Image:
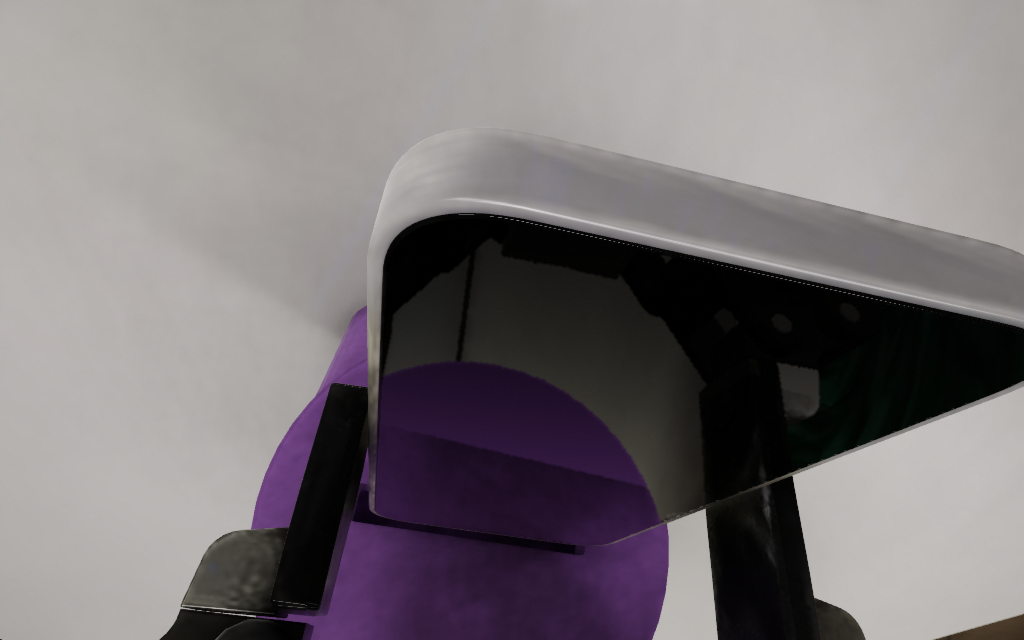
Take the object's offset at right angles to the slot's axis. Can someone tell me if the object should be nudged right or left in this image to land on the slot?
It should be nudged left.
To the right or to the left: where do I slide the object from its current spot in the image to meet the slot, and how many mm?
To the left, 5.3 mm
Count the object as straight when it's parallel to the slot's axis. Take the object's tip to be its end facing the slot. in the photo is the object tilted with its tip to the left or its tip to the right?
left
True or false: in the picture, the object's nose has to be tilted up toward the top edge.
True
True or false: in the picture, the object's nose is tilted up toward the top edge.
False
